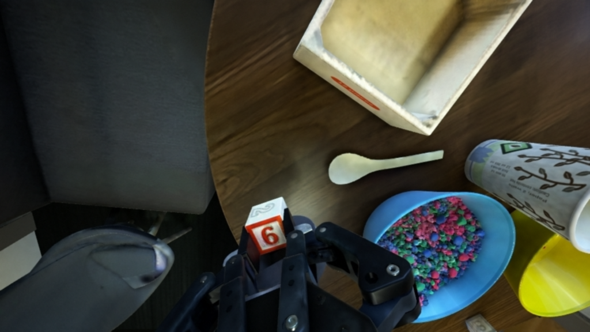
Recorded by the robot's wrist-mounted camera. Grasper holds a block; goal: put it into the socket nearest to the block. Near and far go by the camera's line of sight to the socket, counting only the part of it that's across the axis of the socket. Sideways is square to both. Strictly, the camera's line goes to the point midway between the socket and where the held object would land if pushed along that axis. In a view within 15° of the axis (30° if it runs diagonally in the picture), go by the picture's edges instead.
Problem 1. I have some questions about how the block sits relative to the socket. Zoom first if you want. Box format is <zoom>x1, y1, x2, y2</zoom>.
<zoom>210, 180, 320, 290</zoom>
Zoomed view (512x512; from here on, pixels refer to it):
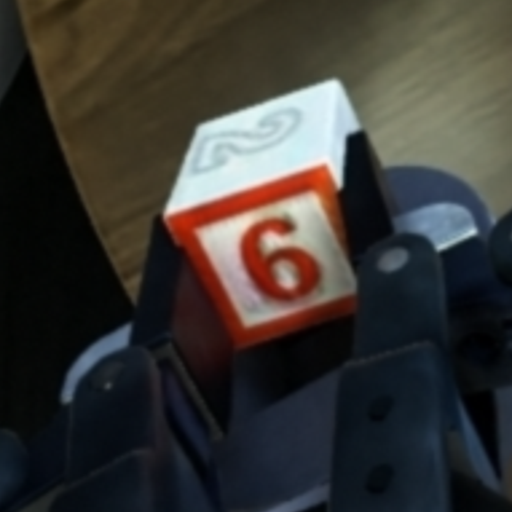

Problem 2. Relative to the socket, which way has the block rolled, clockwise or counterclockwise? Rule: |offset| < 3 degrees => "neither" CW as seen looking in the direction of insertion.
clockwise

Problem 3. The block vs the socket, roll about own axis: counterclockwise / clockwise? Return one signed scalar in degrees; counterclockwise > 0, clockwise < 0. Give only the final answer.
-7

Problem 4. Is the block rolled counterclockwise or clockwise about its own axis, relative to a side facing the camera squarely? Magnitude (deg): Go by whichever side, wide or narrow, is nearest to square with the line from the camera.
20 degrees clockwise

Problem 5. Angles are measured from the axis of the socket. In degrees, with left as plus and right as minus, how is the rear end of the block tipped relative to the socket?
-10°

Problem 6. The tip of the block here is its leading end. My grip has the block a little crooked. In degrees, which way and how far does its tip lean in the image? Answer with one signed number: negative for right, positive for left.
10°

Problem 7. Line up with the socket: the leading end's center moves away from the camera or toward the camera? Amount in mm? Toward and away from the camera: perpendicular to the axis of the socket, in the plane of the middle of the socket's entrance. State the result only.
1.5 mm toward

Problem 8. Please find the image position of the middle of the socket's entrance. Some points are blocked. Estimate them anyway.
[313, 309]

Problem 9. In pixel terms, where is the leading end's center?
[319, 271]

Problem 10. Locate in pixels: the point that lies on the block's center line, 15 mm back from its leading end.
[288, 206]

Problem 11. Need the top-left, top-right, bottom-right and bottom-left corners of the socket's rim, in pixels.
[237, 291], [381, 210], [404, 331], [232, 427]

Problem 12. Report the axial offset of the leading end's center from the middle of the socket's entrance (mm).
4.4

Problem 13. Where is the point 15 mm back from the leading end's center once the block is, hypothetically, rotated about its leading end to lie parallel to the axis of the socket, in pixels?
[276, 215]

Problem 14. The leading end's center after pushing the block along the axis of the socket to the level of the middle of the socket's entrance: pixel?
[331, 287]

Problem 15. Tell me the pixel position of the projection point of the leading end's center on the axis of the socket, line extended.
[300, 293]

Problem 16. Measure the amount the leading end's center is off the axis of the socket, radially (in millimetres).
5.2
